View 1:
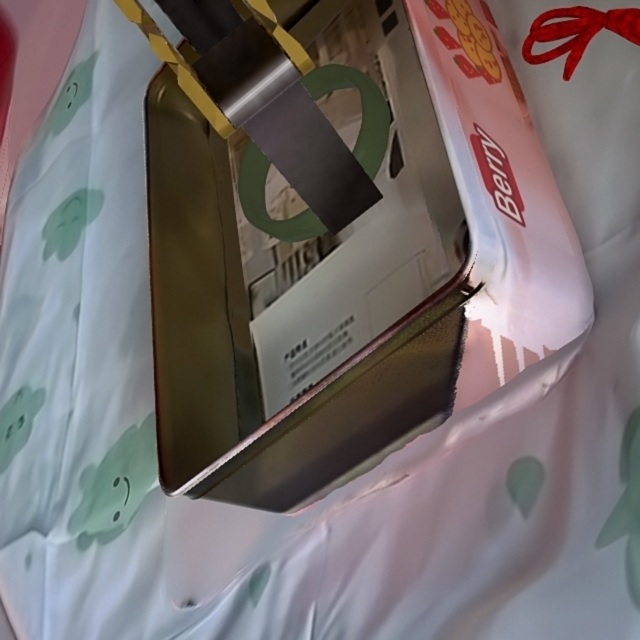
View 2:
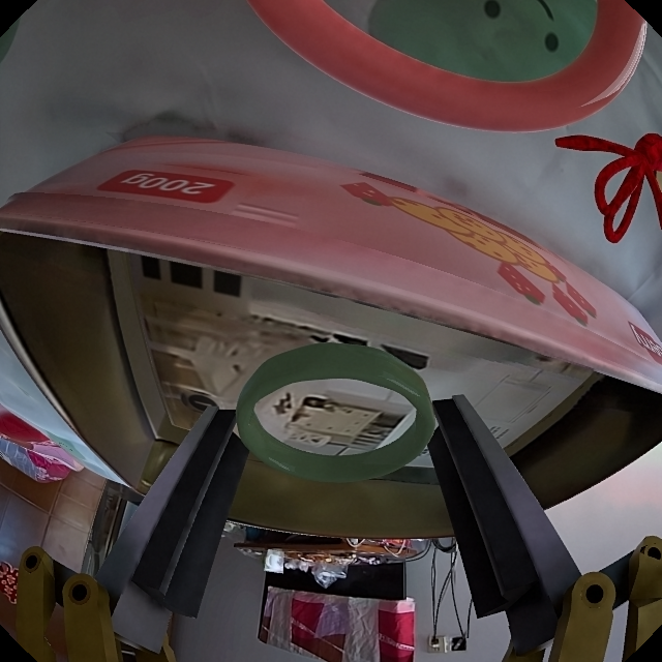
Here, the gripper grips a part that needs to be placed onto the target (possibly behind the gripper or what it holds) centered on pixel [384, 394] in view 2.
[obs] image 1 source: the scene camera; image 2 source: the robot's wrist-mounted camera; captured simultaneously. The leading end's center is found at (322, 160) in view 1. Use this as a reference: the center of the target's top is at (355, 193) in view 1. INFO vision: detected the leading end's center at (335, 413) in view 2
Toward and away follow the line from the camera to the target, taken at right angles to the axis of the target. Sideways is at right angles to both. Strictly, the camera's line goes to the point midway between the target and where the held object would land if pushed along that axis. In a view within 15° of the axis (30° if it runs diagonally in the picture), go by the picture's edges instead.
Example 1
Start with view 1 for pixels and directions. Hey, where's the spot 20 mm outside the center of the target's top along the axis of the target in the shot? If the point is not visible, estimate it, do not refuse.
(314, 174)
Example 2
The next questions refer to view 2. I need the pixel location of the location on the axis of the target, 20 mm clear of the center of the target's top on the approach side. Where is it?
(387, 441)
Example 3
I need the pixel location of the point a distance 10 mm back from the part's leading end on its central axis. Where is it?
(335, 435)
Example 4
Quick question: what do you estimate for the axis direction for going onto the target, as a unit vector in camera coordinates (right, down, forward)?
[0.05, -0.69, 0.73]
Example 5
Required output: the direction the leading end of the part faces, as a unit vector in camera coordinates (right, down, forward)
[0.03, -0.59, 0.80]
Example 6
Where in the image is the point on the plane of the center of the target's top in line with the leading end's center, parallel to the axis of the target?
(336, 394)
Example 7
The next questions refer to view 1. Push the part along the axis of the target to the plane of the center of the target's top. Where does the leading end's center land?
(338, 168)
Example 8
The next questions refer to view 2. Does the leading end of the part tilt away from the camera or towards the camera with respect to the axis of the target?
Away
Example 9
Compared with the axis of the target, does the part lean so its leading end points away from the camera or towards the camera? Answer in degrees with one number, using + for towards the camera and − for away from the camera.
-7
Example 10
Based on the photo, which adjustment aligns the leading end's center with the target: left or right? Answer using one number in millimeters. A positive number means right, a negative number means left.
+18
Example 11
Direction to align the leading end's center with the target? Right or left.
Right
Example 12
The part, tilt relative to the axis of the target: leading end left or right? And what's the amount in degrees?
Left, 2°
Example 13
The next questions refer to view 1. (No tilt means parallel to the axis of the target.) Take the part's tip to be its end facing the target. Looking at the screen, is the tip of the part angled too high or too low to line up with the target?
Too low
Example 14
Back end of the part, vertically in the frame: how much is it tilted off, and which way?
6°, up
